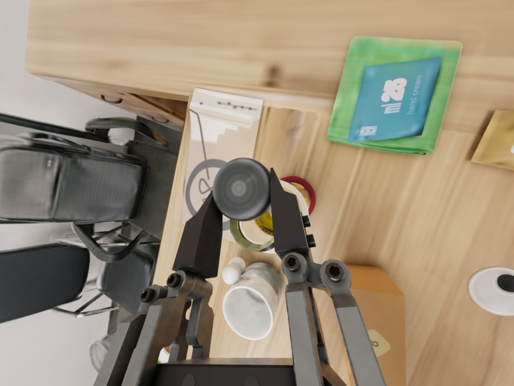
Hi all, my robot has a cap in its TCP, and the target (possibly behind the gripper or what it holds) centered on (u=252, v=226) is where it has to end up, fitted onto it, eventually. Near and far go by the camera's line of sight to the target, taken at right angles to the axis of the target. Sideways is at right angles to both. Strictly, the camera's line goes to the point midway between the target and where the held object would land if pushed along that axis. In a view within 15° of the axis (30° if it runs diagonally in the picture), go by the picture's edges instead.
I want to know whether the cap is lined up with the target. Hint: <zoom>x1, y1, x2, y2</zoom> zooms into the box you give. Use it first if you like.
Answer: <zoom>150, 80, 350, 280</zoom>
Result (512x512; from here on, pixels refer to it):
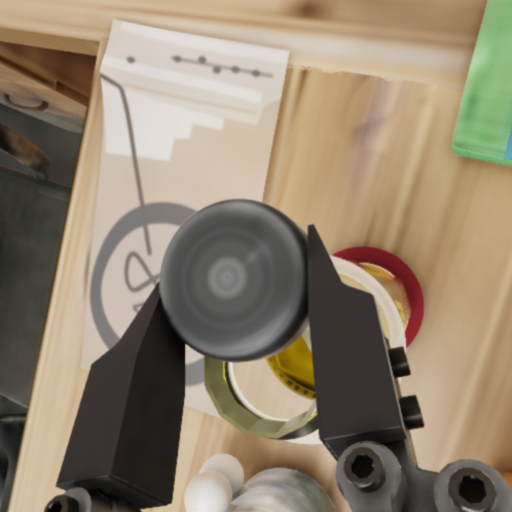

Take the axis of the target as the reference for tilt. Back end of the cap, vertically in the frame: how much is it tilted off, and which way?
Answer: 6°, up

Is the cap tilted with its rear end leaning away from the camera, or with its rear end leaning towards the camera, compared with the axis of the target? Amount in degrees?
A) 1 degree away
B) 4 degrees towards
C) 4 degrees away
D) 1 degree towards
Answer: B

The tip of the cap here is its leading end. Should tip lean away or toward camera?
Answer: toward

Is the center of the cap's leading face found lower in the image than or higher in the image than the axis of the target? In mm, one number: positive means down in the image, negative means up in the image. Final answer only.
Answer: -24.5

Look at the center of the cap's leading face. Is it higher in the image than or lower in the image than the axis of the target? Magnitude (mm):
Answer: 24.5 mm higher
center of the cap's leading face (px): x=246, y=283
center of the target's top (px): x=261, y=374
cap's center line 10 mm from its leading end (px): x=232, y=279
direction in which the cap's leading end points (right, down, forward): [0.29, 0.08, 0.95]
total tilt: 7 degrees
